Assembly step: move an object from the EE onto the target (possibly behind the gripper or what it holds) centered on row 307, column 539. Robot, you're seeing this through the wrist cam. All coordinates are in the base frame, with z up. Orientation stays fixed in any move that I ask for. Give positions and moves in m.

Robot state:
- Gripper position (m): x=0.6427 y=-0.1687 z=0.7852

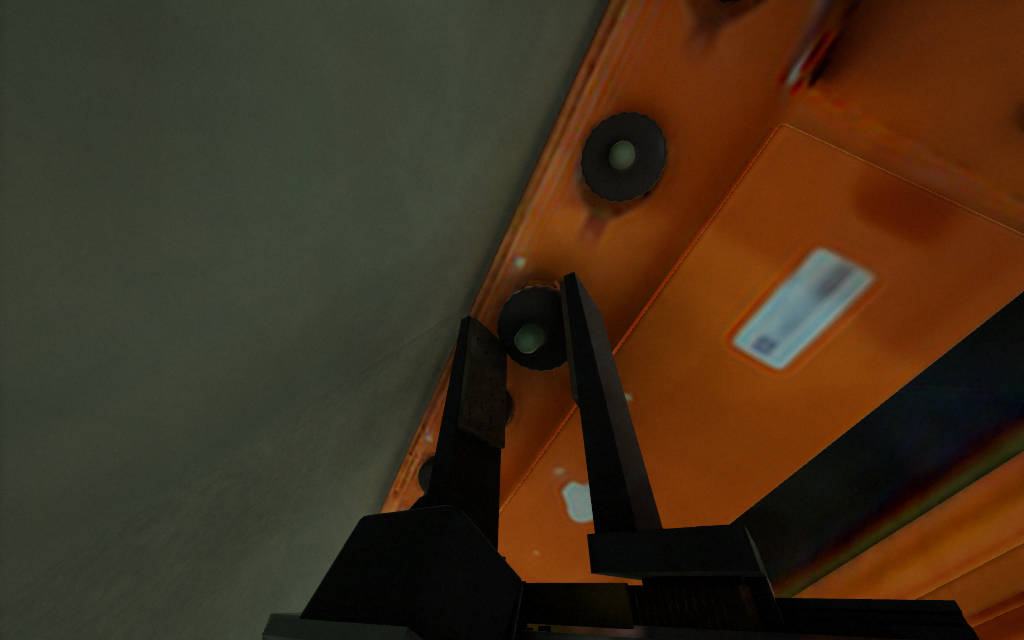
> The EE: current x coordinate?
0.6427 m
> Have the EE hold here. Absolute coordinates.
x=0.6427 y=-0.1687 z=0.7852
